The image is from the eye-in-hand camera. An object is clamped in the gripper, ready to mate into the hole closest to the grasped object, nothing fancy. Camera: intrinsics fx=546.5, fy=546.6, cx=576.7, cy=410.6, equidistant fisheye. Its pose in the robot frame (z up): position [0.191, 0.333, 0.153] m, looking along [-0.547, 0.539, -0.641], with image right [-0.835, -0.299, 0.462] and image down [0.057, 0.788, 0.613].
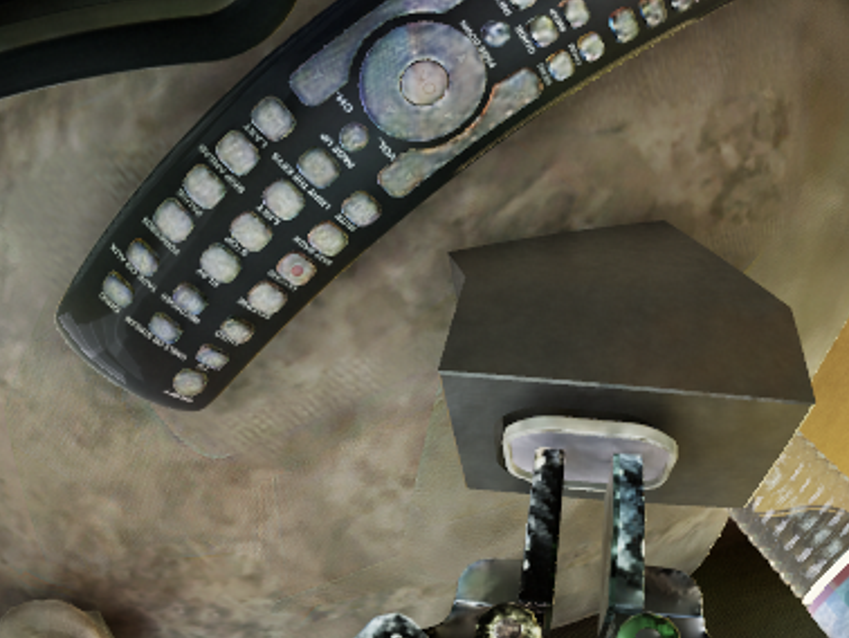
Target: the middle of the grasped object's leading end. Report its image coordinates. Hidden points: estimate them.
(589, 451)
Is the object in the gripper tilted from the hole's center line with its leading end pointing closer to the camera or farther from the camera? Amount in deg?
8° closer
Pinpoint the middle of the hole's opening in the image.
(577, 452)
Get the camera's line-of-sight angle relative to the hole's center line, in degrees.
59
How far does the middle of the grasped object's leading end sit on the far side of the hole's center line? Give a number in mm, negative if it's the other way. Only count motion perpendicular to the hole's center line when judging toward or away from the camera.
-6
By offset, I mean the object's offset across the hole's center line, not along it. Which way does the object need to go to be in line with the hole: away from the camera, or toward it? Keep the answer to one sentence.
It needs to go away from the camera.
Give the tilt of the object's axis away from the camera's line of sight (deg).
66
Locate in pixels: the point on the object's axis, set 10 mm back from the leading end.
(586, 490)
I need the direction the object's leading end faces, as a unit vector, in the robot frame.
[-0.38, -0.46, -0.81]
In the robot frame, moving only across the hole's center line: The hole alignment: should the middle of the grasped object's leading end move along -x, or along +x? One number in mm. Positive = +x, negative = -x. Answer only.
0
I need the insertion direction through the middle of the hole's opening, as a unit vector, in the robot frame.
[-0.42, -0.34, -0.84]
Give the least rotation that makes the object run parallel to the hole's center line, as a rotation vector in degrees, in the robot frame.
[7, 1, -4]
